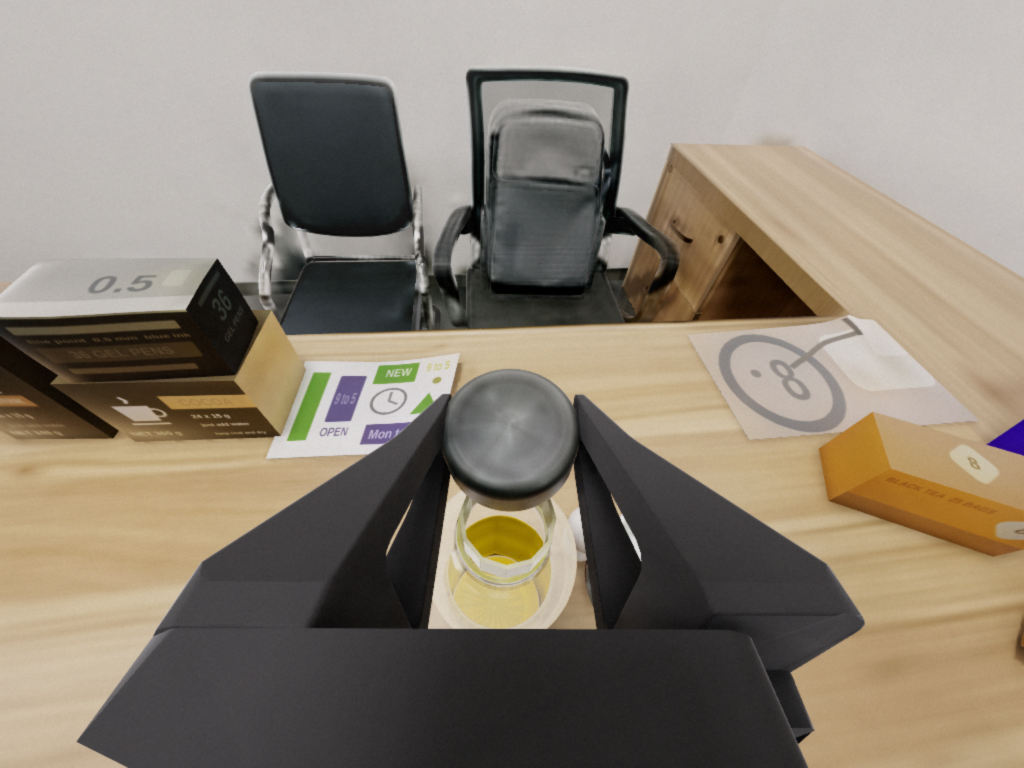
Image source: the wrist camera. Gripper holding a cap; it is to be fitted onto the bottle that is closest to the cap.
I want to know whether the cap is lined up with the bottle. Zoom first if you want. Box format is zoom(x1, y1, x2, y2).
zoom(380, 400, 640, 660)
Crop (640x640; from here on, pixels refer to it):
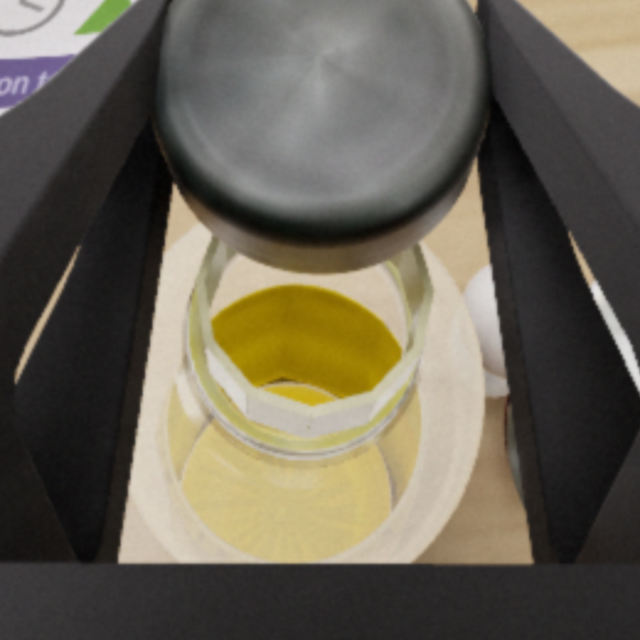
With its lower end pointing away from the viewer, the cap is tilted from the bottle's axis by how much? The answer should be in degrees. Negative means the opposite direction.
8
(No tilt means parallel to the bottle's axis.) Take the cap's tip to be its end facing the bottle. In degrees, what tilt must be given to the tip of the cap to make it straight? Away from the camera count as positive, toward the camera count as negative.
-8°
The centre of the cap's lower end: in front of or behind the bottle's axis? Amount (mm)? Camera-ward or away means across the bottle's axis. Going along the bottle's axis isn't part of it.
12.6 mm behind
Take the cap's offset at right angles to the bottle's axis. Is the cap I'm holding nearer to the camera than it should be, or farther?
It's farther than it should be.
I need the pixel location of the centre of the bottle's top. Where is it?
[314, 285]
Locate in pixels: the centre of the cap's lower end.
[321, 114]
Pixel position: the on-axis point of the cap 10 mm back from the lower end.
[320, 84]
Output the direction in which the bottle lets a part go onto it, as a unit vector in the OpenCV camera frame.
[-0.06, 0.63, 0.78]
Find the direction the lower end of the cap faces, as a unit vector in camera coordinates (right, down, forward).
[0.01, 0.52, 0.85]
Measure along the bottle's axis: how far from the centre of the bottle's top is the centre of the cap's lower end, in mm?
29.3 mm
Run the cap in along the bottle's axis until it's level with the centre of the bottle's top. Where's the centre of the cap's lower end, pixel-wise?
[311, 205]
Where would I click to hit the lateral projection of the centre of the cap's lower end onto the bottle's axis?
[325, 204]
